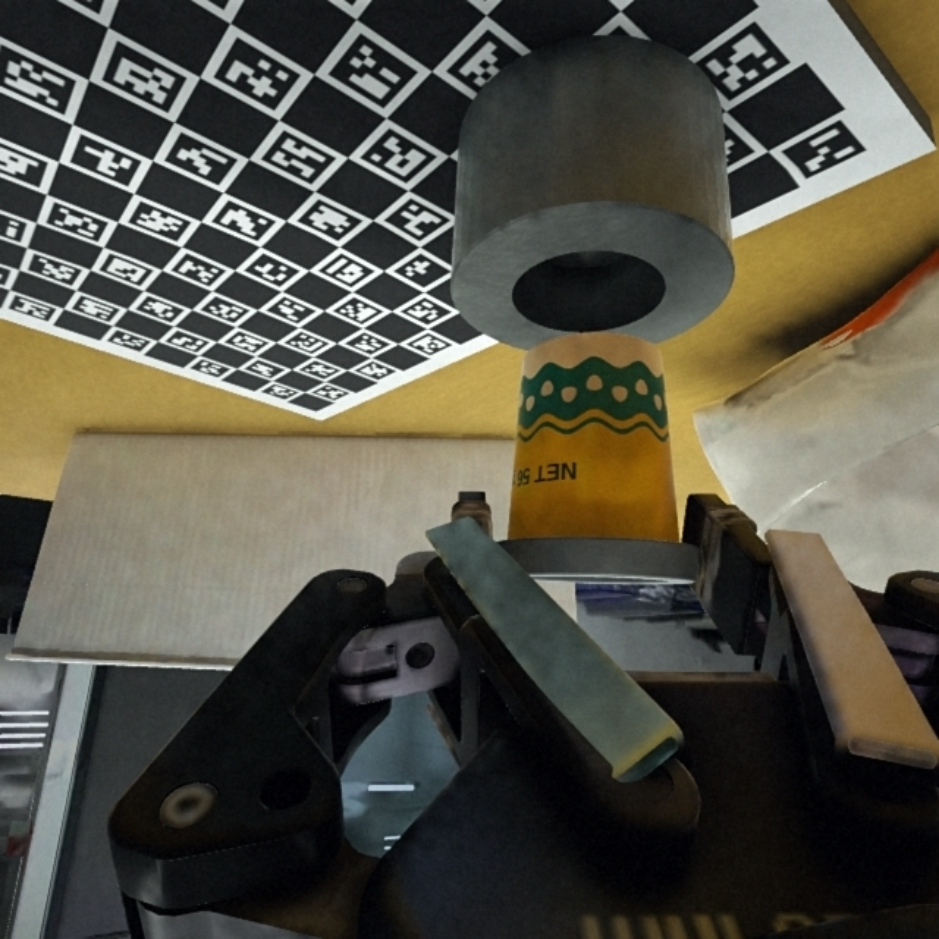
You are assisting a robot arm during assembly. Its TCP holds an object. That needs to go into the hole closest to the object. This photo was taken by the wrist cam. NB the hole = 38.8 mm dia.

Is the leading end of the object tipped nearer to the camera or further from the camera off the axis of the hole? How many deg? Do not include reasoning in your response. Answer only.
nearer, 5°
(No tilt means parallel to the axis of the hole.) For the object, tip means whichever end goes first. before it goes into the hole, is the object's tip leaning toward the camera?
yes
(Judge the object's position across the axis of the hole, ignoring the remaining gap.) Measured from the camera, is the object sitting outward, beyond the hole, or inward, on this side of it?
Outward
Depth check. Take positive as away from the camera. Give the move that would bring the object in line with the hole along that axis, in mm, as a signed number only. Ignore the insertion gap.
-6
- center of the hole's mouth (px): (587, 295)
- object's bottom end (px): (590, 359)
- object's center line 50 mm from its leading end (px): (591, 552)
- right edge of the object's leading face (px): (661, 356)
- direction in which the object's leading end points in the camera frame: [0.03, -0.98, 0.20]
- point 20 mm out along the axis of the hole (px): (587, 367)
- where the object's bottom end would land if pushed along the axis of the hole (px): (590, 307)
